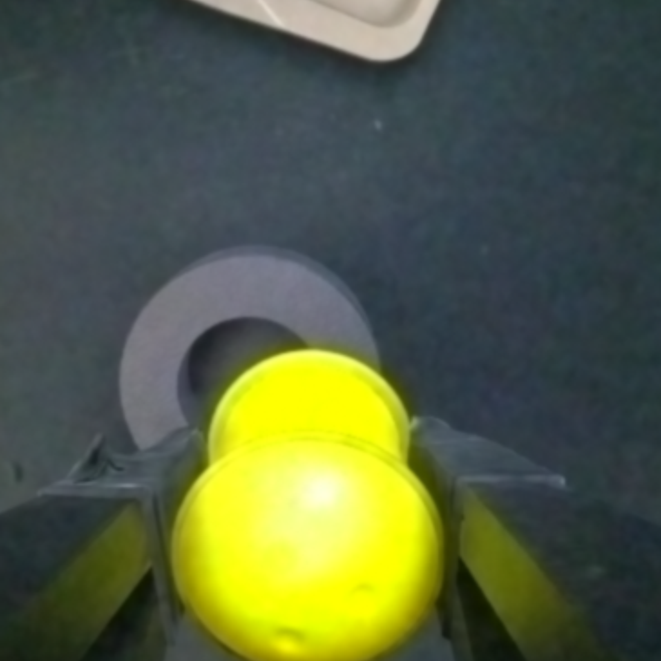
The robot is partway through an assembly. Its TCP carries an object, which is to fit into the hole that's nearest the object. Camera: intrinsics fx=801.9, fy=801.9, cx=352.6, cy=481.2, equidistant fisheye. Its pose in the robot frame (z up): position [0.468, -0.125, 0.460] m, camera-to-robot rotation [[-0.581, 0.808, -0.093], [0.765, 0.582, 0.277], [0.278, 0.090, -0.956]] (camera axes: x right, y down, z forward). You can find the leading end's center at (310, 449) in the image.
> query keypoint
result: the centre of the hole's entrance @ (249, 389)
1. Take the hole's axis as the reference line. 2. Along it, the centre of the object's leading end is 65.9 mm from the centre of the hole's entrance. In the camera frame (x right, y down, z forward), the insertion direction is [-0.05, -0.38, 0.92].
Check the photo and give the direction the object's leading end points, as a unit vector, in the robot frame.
[-0.36, 0.01, -0.93]
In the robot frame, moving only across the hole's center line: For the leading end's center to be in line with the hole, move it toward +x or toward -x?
+x
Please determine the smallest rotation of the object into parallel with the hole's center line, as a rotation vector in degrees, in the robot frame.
[-1, 0, 0]
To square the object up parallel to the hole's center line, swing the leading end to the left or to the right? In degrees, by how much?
0 deg
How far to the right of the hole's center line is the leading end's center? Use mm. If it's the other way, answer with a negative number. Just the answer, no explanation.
+15.5
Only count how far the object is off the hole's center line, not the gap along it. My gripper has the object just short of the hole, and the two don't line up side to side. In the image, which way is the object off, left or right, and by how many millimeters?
Right, 15.5 mm
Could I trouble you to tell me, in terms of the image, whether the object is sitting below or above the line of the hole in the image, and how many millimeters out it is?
Above, 7.6 mm
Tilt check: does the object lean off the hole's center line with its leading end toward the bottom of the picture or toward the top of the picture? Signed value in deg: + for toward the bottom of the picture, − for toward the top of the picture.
+1
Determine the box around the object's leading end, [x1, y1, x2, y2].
[208, 349, 412, 541]
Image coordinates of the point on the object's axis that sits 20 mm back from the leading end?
(309, 495)
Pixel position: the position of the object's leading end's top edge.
(308, 348)
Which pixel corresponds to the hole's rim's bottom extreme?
(252, 457)
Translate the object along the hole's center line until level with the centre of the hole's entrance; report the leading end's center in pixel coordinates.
(311, 357)
